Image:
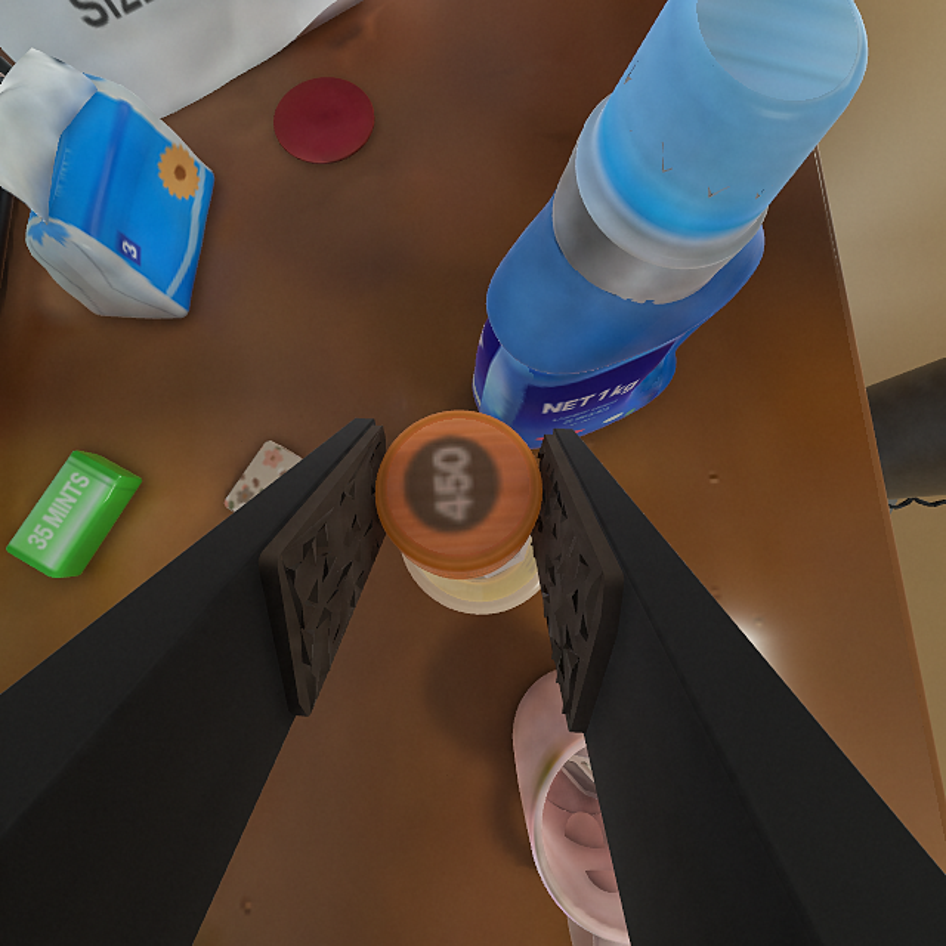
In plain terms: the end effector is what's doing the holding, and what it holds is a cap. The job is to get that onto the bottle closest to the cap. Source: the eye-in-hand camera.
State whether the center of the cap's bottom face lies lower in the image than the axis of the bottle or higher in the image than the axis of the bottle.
higher

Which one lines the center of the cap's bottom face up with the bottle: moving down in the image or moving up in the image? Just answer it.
down

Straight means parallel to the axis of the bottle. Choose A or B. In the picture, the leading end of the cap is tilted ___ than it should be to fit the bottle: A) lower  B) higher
A

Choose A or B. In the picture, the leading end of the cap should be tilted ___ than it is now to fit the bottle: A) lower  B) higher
B
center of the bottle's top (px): (484, 525)
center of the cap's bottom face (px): (461, 506)
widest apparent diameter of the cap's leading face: 141 px
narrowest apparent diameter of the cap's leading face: 137 px
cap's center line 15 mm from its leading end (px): (459, 488)
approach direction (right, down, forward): [0.00, 0.16, 0.99]

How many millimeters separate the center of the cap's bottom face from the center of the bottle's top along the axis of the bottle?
Hard to tell when looking along the axis: probably 12 to 23 mm. A side view would help.
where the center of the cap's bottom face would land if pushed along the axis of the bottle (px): (463, 510)
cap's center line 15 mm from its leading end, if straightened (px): (458, 501)
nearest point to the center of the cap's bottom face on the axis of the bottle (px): (485, 524)
